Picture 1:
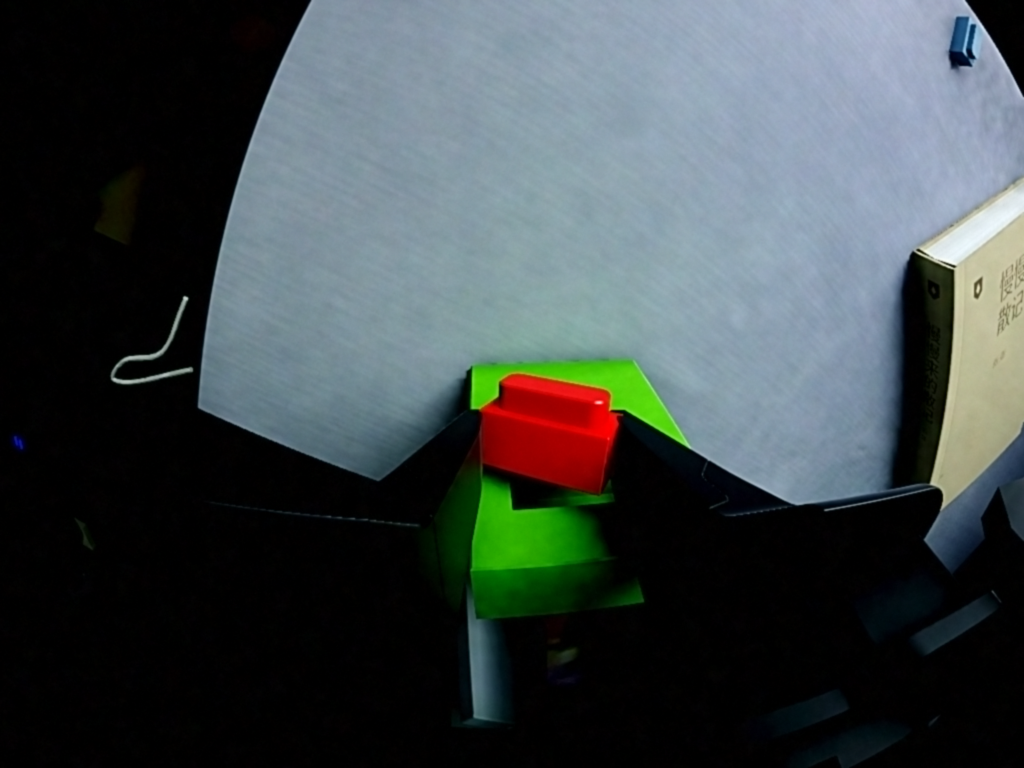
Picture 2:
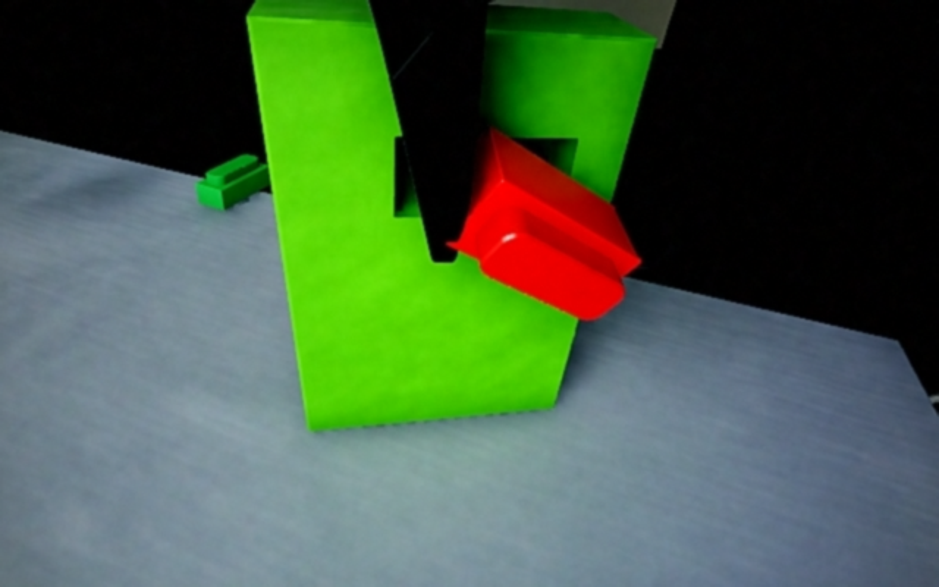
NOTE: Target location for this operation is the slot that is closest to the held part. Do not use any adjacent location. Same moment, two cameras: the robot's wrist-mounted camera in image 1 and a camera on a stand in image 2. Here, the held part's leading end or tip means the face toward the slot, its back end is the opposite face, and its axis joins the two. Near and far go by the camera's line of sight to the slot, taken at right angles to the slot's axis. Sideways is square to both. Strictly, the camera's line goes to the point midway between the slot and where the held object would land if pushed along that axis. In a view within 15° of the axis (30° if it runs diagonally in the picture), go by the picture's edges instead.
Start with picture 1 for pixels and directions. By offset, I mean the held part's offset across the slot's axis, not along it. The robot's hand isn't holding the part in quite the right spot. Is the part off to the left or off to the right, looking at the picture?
It's off to the left.
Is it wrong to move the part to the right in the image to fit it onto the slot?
No
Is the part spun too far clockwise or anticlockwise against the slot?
clockwise
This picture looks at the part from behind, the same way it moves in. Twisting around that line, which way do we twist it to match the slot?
Counterclockwise.
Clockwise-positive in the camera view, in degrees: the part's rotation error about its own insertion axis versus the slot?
31.1°
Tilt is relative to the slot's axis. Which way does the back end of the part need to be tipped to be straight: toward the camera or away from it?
The back end needs to be tipped toward the camera.
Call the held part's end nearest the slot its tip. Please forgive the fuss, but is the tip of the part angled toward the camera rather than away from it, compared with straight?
Yes
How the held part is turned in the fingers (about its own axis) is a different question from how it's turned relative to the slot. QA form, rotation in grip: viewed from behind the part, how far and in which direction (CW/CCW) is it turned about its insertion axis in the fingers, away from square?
27.6° CW
